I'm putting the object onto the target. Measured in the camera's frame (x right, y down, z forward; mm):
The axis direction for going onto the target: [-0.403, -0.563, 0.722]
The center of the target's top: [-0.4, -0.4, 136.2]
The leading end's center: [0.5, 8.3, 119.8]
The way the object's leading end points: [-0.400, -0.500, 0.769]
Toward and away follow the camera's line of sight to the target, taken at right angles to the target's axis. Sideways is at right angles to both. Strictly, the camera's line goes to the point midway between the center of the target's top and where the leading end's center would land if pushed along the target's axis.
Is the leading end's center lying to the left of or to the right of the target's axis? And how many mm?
left, 4.5 mm
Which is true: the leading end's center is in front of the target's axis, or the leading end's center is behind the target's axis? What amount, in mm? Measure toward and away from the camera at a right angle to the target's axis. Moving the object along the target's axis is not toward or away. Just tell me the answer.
in front, 5.7 mm
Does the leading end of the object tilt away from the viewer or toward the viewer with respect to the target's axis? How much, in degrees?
away, 4 degrees
